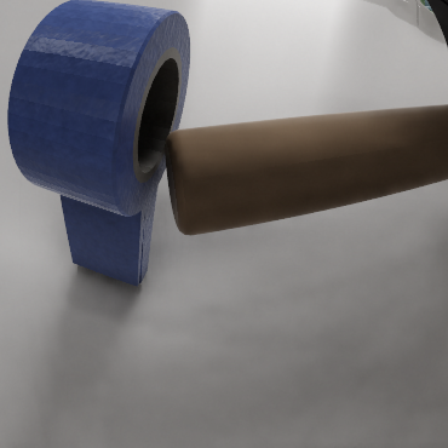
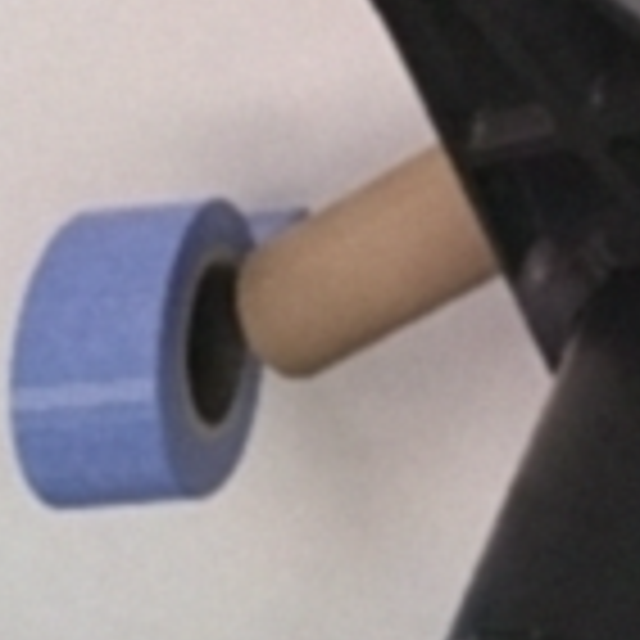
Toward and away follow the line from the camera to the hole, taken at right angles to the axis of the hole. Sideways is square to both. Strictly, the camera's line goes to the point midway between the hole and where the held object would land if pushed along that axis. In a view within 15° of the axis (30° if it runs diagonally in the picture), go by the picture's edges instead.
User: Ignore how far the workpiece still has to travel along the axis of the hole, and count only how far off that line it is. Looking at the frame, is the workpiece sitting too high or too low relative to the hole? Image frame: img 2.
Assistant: Too high

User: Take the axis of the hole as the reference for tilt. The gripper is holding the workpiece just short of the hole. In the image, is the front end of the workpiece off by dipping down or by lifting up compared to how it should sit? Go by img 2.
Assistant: down

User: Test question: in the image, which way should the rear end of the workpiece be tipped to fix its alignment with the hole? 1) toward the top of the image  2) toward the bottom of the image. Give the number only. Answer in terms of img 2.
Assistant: 2

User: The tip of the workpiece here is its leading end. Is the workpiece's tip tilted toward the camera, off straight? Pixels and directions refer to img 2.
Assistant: No.

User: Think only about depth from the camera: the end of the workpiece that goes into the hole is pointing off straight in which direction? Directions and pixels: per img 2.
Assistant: Away from the camera

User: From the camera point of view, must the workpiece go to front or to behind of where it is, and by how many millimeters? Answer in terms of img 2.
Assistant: To front, 15.7 mm

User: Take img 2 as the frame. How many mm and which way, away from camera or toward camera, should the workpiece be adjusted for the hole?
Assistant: 15.7 mm toward the camera.

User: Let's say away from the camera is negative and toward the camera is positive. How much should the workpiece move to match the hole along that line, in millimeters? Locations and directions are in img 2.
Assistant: +15.7 mm
